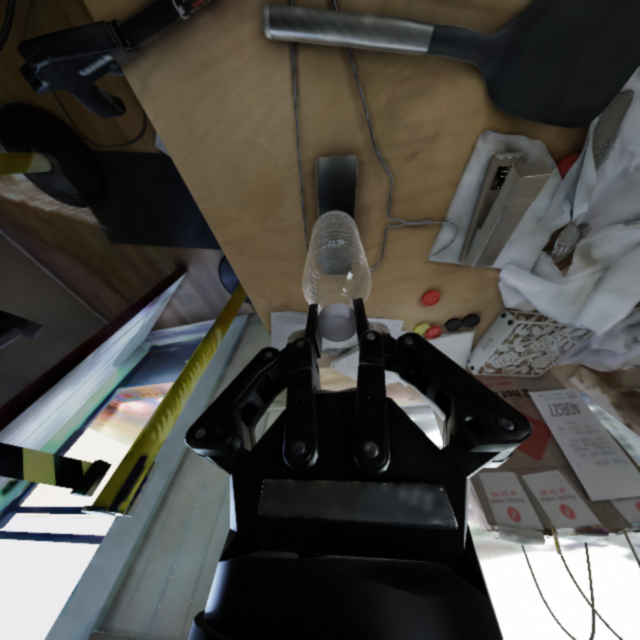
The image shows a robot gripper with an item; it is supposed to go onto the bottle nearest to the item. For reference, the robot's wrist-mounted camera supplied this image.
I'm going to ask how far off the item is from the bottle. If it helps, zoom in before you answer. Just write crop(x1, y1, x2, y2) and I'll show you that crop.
crop(270, 260, 370, 360)
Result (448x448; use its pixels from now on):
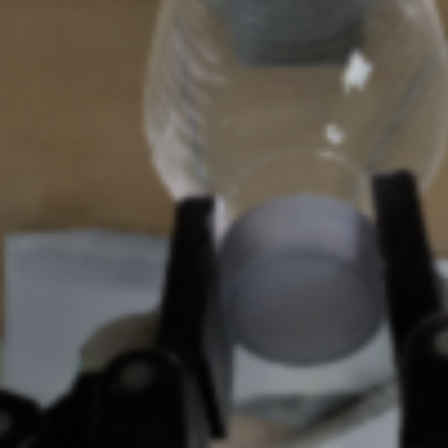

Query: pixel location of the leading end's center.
(301, 262)

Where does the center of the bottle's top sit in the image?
(299, 218)

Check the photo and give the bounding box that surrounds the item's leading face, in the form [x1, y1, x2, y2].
[216, 193, 387, 323]

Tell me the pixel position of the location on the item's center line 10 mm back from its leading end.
(302, 303)

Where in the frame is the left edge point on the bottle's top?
(219, 221)

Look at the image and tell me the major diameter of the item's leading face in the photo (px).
171

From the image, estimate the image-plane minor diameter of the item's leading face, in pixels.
130

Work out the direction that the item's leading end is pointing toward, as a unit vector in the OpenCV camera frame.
[0.05, -0.65, 0.76]

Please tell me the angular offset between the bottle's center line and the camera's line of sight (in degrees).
37

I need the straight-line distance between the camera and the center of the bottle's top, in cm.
16.4 cm

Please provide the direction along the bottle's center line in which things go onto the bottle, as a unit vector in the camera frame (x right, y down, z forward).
[0.05, -0.64, 0.77]

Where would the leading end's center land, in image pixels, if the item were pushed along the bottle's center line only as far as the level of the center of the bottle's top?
(300, 225)

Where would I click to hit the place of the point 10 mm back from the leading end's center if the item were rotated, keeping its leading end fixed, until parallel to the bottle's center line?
(302, 302)

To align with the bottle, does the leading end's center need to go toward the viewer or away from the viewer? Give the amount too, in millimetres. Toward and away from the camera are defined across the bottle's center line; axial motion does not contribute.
1.5 mm toward

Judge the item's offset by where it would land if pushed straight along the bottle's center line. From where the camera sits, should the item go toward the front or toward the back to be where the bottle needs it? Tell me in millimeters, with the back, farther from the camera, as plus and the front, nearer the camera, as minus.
-1.5 mm
